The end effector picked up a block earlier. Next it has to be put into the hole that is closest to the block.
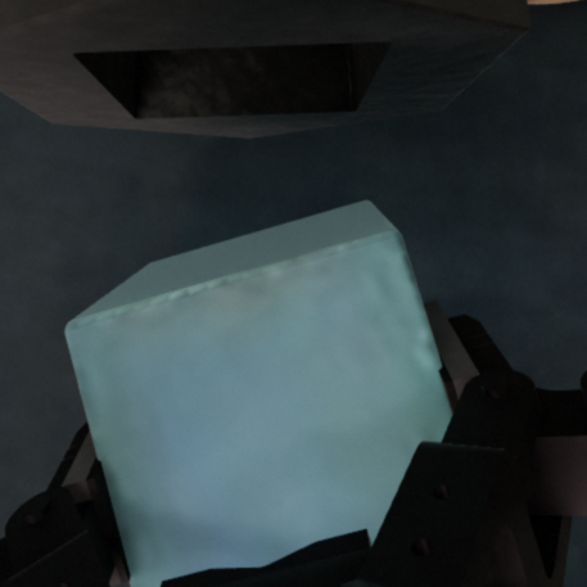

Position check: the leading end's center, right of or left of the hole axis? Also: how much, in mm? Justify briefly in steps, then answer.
Leading end at (245,249), hole at (239,87)
Gap along the axis ≈ 43.2 mm
Pushed straight in, it lands at (241,83)
Its miss has a component of 2.1 px right
Scale that way ≈ 3.69 px/mm
Offset = 2.1 / 3.69 = 0.6 mm
Answer: Right, 0.6 mm
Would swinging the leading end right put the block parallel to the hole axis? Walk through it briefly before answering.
Leading end at (245,249)
50 mm back along its center line: (303,449)
If it were straight, that would be at (250,471)
The difference has a component of 55.0 px right
At about 4.21 px/mm, that's 55.0 / 4.21 = 13.1 mm
Its back end leans asin(13.1 / 50) = 15° that way, so its leading end points left
Answer: Yes
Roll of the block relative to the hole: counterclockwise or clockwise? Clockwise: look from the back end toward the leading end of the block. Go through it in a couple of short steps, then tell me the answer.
Across its leading end, its midline runs from (112,287) to (381,209)
Matched to the hole, that would run from (108,290) to (380,208)
So it's rolled about 5° counterclockwise
Answer: Counterclockwise
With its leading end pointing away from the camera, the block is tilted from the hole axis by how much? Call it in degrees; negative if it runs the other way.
-9
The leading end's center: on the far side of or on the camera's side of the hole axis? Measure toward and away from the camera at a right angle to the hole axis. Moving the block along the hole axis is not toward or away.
Camera's side
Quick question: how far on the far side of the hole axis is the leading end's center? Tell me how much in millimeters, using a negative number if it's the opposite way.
-3.9
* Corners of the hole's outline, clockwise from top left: (71,53), (392,41), (355,111), (135,119)
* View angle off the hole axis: 74 degrees
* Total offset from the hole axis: 4.0 mm
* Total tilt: 17 degrees
